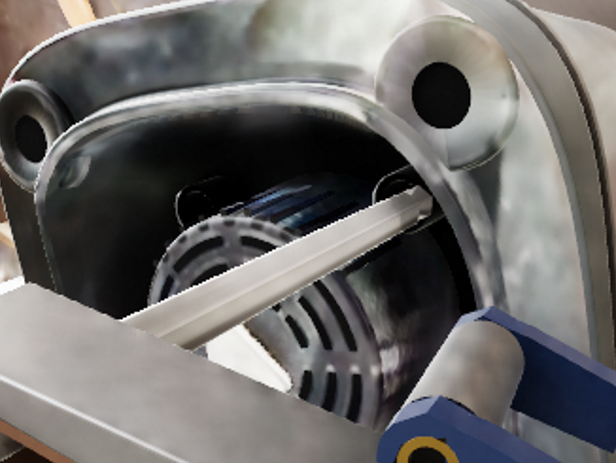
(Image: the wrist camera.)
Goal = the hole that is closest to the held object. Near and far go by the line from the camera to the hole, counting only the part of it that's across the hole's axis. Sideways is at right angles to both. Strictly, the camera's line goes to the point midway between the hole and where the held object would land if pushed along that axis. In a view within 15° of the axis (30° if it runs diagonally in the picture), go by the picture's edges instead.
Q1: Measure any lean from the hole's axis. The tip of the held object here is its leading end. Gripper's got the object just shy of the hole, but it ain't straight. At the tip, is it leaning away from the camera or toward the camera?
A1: Away
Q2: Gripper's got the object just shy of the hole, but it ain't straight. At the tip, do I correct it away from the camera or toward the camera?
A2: Toward
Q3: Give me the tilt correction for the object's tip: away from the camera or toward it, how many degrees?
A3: Toward the camera, 7.8°
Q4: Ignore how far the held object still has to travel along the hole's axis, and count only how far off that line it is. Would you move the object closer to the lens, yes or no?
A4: No
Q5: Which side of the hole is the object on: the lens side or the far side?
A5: the lens side
